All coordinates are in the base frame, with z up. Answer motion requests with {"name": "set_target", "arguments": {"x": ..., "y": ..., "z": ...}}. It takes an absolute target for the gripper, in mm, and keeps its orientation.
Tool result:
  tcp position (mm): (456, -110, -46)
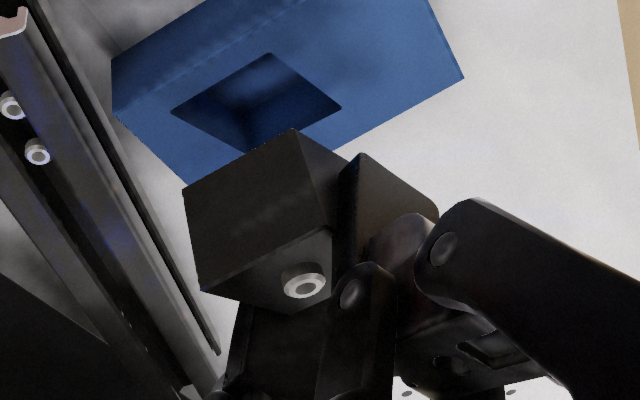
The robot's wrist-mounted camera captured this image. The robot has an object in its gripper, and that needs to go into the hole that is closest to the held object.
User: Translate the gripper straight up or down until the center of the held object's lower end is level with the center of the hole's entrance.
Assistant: {"name": "set_target", "arguments": {"x": 456, "y": -110, "z": -71}}
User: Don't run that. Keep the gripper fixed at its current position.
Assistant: {"name": "set_target", "arguments": {"x": 456, "y": -110, "z": -46}}
